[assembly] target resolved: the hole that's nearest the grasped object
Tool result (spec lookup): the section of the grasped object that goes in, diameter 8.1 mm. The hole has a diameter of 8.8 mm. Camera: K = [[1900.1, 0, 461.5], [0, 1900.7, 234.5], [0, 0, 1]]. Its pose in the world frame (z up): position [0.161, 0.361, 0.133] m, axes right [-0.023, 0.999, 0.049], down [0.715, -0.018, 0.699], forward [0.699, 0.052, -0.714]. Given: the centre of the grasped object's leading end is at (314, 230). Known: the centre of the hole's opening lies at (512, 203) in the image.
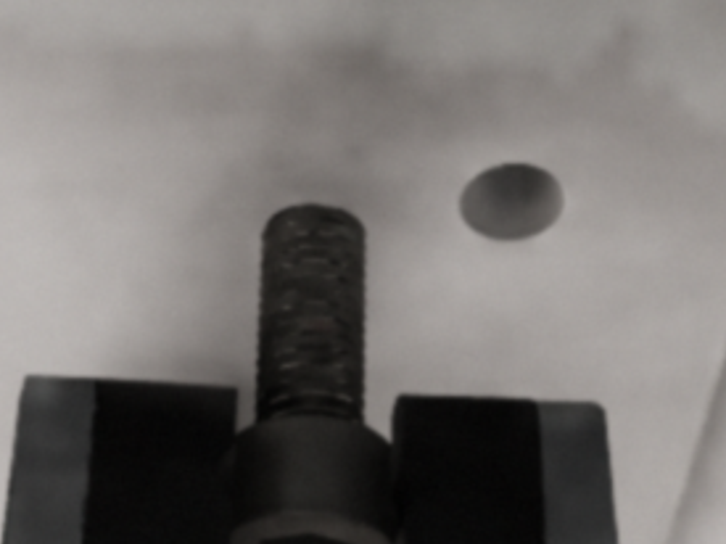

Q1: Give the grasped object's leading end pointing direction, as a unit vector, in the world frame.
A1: [-0.17, 0.02, -0.98]

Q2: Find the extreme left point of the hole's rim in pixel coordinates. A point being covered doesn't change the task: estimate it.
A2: (460, 206)

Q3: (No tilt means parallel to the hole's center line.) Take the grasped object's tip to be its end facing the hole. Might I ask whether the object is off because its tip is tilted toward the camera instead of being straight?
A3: Yes

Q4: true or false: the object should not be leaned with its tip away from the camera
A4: false

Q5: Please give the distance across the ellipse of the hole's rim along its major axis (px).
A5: 103 px

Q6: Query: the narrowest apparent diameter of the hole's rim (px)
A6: 75 px

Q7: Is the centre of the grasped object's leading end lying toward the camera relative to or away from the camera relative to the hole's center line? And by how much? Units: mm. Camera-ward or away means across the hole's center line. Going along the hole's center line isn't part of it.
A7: Toward, 8 mm

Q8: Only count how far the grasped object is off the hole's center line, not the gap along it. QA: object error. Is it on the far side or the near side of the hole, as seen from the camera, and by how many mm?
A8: Near side, 8 mm

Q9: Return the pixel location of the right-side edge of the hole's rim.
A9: (564, 201)

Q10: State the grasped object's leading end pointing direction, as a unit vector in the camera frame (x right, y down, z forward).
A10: [-0.03, -0.81, 0.58]

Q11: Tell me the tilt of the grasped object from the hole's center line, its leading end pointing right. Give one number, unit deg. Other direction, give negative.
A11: 1

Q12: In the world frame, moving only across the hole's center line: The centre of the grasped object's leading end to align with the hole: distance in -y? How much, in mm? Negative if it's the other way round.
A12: -17

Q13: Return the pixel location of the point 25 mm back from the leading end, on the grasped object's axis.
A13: (307, 514)

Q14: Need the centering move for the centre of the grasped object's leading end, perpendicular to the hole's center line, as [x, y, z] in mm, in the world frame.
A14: [6.9, 16.8, 0.0]

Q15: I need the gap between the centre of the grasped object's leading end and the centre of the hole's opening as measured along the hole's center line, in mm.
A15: 10 mm

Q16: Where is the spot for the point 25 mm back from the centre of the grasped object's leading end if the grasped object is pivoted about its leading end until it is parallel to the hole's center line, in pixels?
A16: (311, 480)

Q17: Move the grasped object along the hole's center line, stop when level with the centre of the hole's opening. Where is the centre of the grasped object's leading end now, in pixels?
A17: (314, 147)
